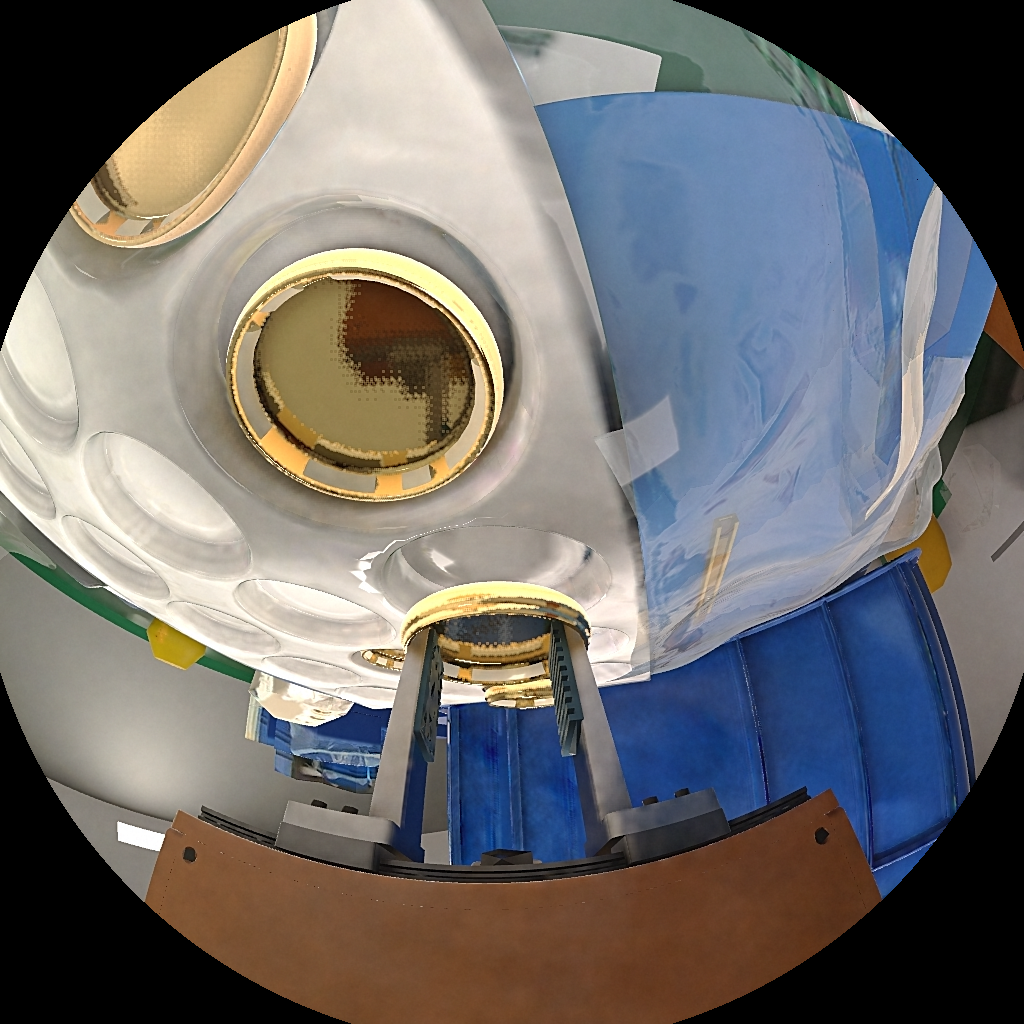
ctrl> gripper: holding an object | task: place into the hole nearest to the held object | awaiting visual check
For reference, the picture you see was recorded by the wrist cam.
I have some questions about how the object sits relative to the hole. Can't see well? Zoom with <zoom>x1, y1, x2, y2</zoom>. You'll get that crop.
<zoom>260, 360, 740, 840</zoom>
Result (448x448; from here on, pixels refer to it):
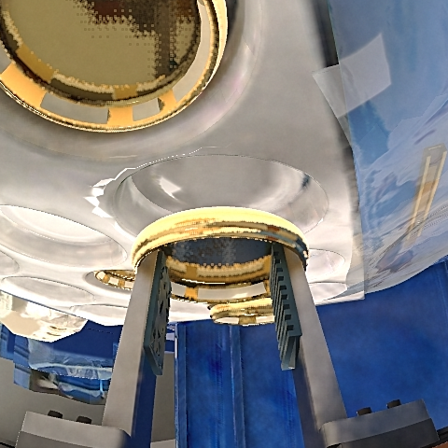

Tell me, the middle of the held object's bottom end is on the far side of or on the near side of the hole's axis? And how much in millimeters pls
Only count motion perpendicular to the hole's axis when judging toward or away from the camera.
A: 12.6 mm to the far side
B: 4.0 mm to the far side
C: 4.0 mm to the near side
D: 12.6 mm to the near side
B

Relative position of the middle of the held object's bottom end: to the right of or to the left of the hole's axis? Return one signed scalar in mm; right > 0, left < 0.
-0.6

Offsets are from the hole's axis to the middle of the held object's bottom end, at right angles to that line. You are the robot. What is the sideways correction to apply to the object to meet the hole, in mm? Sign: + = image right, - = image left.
+0.6 mm

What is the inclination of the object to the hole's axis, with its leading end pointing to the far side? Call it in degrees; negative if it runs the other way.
8
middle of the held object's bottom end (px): (220, 252)
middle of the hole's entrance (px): (220, 218)
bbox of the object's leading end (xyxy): [134, 203, 304, 283]
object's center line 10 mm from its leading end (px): (220, 275)
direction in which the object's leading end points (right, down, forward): [-0.05, -0.70, 0.71]
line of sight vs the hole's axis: 65°
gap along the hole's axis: 12.5 mm
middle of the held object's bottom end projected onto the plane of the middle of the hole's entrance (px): (219, 223)
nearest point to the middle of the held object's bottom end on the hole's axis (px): (221, 248)
